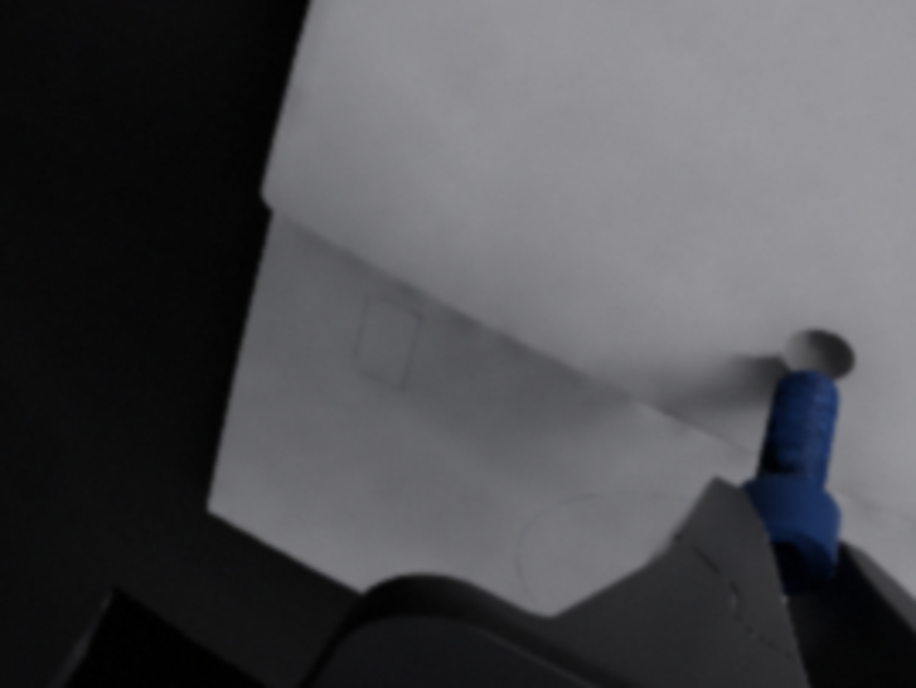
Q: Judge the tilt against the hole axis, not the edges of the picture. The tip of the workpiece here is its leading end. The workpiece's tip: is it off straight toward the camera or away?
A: Away, by 4°.
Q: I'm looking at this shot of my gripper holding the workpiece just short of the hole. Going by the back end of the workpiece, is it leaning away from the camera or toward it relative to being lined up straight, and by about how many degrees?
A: Toward the camera, 4°
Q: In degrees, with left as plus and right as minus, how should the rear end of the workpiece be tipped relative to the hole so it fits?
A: +2°
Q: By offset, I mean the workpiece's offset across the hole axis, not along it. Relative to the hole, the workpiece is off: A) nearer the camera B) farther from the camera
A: B
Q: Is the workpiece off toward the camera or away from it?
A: away
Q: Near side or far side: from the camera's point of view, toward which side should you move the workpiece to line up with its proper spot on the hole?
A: Near side
